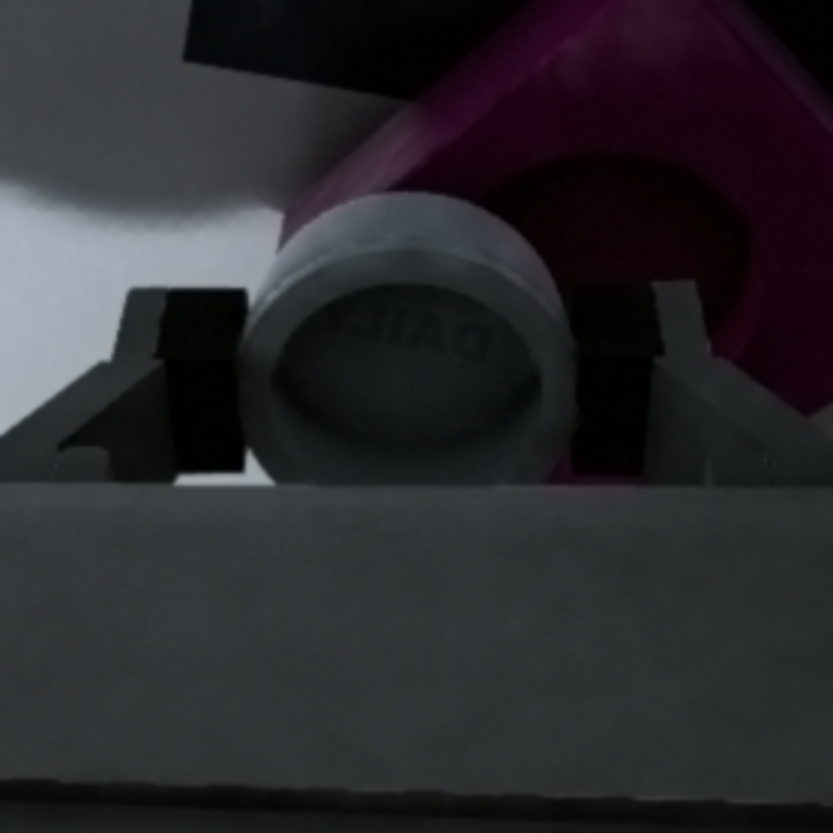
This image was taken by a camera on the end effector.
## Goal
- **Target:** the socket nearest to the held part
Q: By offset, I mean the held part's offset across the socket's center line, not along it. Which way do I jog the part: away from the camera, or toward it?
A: away
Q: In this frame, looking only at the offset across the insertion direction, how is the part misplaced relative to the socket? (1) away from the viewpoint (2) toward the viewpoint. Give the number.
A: 2
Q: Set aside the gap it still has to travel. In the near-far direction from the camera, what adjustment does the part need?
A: Move it farther from the camera.
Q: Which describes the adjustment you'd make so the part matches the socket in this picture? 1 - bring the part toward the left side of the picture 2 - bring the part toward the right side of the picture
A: 2
